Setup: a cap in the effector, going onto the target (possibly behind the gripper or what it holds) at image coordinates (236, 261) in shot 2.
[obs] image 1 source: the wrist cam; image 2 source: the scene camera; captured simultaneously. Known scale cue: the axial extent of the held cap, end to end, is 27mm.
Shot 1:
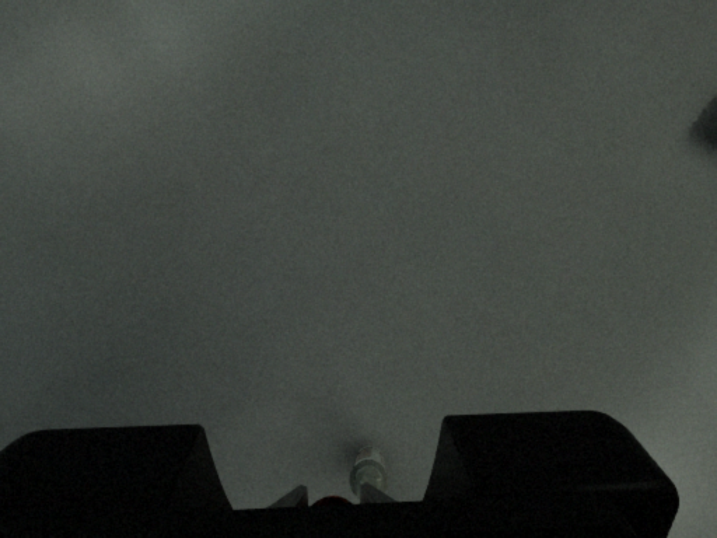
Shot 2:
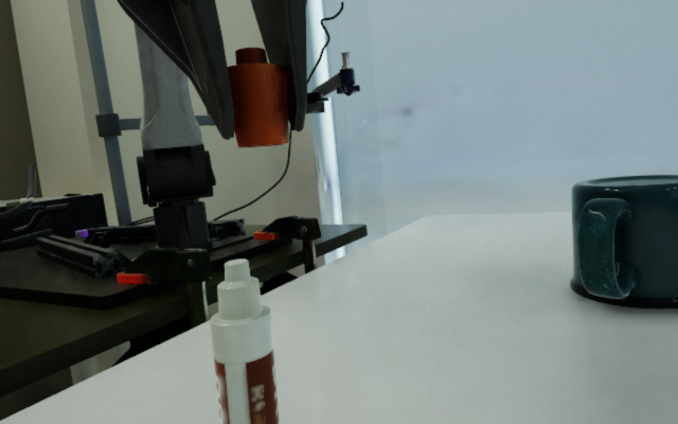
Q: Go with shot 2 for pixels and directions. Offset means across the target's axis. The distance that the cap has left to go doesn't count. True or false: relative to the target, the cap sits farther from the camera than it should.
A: True
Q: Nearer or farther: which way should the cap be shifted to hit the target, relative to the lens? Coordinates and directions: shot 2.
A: Nearer
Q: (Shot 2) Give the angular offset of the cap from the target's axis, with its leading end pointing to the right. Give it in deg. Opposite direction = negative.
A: -0.9
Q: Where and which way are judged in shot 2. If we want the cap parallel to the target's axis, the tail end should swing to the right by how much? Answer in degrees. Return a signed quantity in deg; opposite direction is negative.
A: -0.9
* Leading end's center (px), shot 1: (334, 518)
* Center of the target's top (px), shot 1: (368, 485)
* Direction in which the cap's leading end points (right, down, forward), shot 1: [0.01, 0.32, 0.95]
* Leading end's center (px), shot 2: (263, 145)
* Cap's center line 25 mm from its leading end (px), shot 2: (255, 58)
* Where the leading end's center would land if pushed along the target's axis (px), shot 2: (275, 251)
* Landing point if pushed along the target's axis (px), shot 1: (337, 502)
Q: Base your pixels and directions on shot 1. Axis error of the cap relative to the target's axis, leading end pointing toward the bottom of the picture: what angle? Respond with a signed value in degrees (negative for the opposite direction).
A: 0.4
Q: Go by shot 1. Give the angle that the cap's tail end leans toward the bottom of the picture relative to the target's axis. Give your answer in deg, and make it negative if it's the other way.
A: -0.4
